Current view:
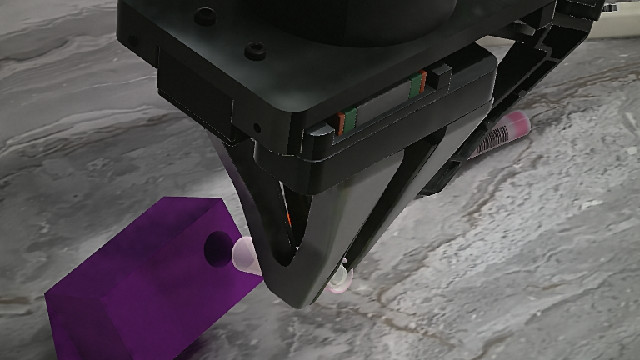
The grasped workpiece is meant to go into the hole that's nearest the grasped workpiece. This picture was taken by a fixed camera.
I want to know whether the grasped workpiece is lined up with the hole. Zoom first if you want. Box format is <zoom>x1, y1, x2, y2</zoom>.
<zoom>180, 200, 280, 300</zoom>
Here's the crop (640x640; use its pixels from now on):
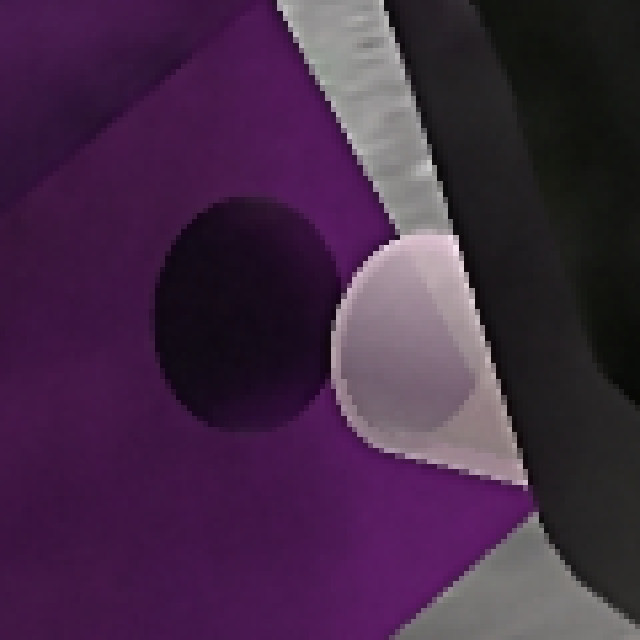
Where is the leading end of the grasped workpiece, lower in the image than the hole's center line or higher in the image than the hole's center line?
lower
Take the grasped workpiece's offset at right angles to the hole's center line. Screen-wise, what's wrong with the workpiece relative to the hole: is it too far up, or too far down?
It's too far down on the screen.
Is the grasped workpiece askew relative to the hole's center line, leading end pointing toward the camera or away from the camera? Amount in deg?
toward, 4 degrees
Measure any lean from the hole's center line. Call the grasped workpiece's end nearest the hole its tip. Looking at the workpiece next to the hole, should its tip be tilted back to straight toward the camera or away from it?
Its tip should be tilted back away from the camera.
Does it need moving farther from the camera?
No.
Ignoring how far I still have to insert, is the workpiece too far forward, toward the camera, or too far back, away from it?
It's too far back.
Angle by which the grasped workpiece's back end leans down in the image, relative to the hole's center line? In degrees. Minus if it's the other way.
6
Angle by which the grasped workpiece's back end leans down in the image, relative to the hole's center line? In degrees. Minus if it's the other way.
6
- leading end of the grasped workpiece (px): (415,342)
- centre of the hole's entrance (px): (248,315)
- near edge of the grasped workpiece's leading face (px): (330,338)
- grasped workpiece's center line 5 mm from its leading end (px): (486,359)
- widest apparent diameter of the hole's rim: 240 px
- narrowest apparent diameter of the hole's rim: 191 px
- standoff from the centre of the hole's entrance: 9 mm
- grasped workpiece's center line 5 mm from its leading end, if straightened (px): (482,346)
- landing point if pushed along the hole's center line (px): (303,335)
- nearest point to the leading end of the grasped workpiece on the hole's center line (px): (360,321)
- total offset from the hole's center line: 3 mm
